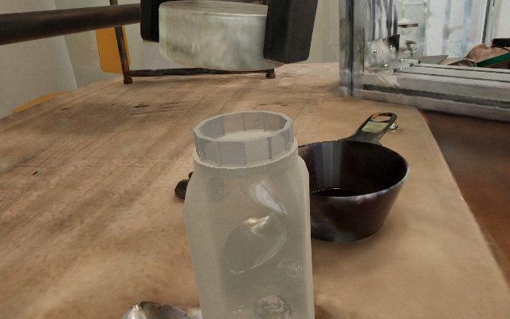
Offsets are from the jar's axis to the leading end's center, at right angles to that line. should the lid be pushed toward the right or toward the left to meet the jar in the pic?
toward the right

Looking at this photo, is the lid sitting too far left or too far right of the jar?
It's sitting too far left.

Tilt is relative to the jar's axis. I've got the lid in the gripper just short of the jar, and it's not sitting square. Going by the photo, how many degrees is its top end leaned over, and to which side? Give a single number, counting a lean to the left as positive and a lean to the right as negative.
-9°

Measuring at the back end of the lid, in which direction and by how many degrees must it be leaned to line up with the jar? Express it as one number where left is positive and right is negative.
+9°

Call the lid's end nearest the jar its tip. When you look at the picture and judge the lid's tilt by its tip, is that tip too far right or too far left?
The tip is too far left.

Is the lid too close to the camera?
Yes.

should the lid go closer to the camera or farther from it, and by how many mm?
farther from the camera, 2.5 mm

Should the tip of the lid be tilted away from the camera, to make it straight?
No

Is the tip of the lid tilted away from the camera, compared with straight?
Yes

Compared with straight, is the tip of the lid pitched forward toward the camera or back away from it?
The tip is pitched back away from the camera.
